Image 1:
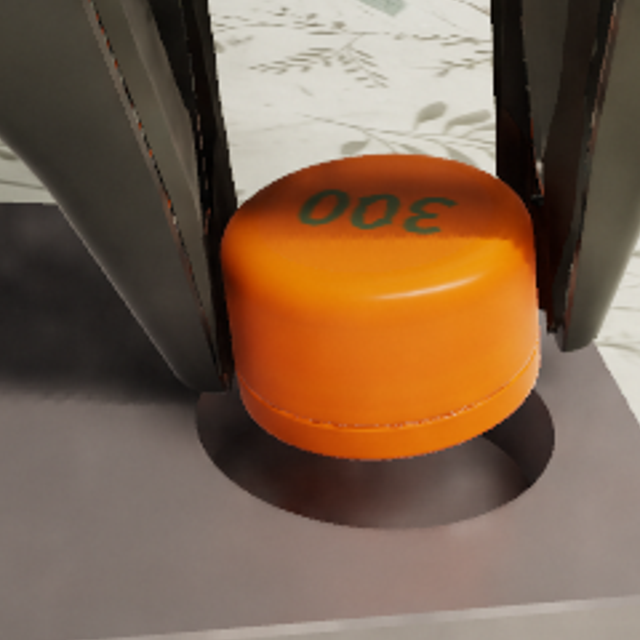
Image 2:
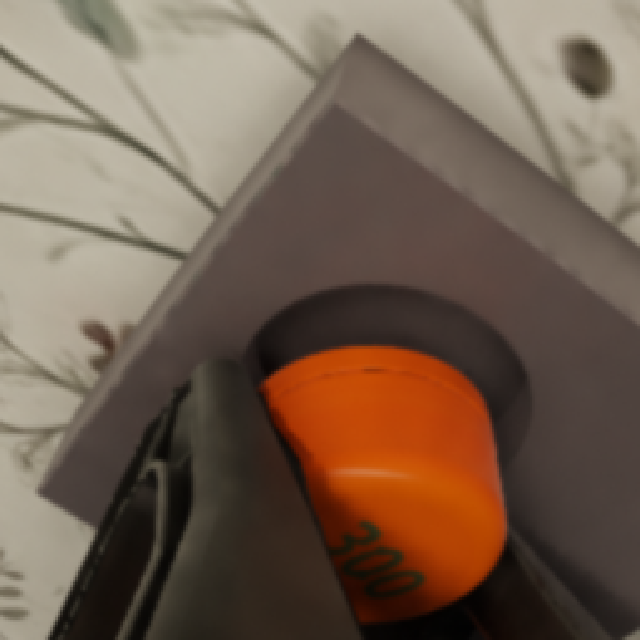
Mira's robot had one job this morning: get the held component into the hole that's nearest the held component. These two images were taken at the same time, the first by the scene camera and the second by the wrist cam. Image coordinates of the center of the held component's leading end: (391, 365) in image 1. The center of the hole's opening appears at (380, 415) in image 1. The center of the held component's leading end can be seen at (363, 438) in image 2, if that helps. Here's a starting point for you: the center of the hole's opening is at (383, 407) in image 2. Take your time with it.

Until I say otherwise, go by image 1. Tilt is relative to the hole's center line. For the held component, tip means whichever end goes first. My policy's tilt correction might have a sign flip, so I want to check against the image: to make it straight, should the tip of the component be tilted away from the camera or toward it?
The tip should be tilted toward the camera.

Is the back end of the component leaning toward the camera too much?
Yes

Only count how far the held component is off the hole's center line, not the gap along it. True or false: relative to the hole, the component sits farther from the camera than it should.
True

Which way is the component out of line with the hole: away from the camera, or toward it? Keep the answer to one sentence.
It is out of line away from the camera.

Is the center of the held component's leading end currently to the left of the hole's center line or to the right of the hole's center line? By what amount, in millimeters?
1 mm right

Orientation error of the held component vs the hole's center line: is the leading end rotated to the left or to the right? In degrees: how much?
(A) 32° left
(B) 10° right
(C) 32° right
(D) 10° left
B
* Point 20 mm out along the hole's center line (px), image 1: (399, 241)
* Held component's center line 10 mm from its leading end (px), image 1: (383, 282)
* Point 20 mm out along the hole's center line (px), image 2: (364, 529)
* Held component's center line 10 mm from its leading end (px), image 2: (368, 504)
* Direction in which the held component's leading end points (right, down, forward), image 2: [-0.05, -0.62, 0.78]
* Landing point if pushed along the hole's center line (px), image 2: (368, 411)
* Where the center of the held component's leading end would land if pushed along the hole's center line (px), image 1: (387, 405)
